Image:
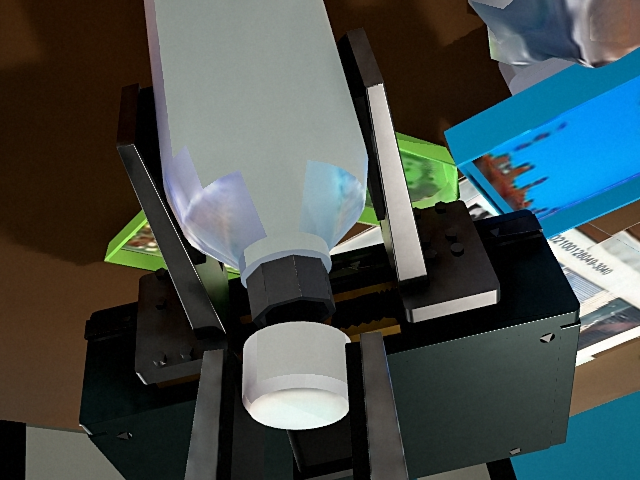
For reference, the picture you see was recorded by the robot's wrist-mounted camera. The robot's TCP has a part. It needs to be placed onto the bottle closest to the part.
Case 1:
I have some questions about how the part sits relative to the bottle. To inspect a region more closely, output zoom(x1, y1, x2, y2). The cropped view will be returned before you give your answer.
zoom(190, 230, 380, 420)
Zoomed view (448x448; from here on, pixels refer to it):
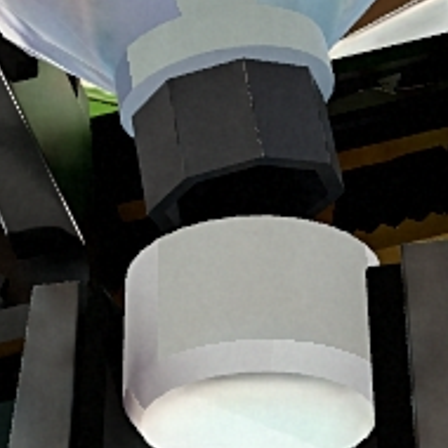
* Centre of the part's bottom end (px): (254, 281)
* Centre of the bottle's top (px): (247, 203)
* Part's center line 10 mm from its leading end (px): (257, 389)
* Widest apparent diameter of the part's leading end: 255 px
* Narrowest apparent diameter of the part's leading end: 124 px
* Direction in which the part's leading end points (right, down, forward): [-0.04, -0.79, 0.61]
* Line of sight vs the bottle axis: 65.9°
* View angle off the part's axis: 61.3°
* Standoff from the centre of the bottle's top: 5.2 mm
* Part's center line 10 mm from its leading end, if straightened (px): (275, 393)
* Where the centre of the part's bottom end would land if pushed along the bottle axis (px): (243, 226)
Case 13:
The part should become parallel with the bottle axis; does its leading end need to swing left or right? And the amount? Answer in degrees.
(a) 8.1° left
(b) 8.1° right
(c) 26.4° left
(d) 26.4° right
a
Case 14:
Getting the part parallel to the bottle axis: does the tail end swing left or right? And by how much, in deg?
Right, 8.1°
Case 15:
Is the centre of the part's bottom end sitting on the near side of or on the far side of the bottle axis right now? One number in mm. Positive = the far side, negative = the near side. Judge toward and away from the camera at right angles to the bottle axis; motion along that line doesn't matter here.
4.8
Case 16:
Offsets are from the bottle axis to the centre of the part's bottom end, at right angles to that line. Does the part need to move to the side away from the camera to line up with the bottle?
No
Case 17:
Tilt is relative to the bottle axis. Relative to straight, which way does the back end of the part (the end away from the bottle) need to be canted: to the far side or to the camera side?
Far side
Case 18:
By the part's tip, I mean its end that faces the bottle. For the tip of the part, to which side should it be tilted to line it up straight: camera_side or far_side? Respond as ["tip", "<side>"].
["tip", "camera_side"]
